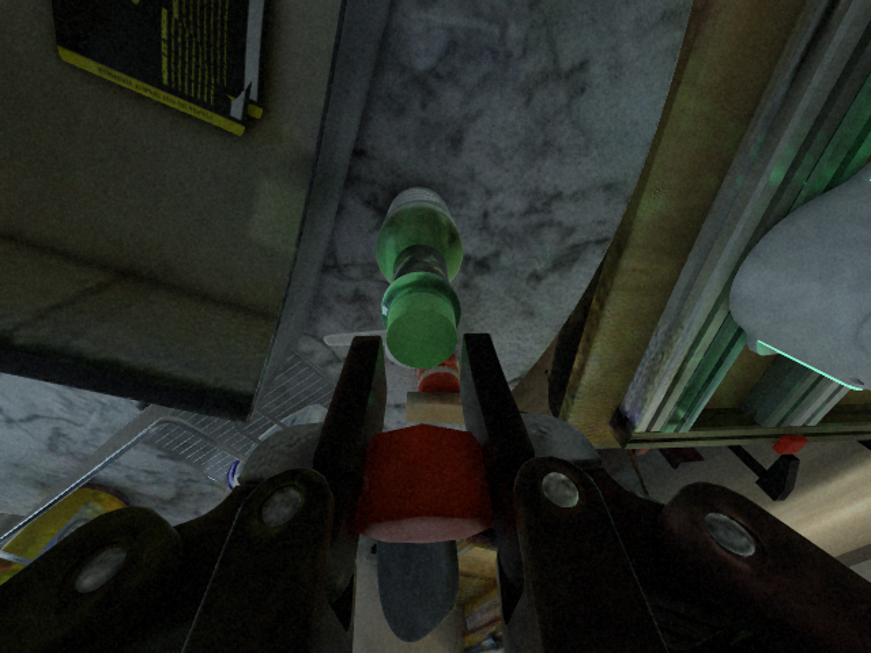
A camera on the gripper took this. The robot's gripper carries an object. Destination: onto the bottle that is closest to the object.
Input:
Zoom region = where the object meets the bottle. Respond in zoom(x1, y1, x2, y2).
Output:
zoom(240, 310, 550, 620)
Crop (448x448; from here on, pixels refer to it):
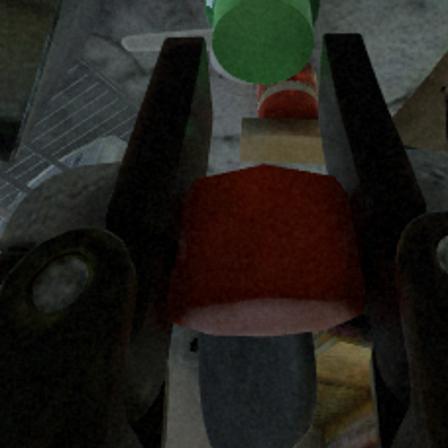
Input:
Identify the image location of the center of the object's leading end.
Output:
(266, 205)
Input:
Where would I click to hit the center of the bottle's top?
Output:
(263, 44)
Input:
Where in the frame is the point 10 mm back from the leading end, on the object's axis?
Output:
(267, 286)
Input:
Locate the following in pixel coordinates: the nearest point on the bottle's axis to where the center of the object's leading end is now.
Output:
(267, 197)
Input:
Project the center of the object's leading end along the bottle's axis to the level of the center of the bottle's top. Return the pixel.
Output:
(262, 50)
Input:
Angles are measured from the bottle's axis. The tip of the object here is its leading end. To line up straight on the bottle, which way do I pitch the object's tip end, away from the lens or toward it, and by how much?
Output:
Away from the lens, 15°
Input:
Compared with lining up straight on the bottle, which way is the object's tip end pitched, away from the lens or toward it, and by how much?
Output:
Toward the lens, 15°
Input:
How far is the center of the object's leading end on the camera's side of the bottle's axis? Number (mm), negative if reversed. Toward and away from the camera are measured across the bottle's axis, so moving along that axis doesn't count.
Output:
-1.6
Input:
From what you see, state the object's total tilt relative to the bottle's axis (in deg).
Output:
15°
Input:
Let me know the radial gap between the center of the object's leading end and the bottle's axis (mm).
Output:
1.6 mm
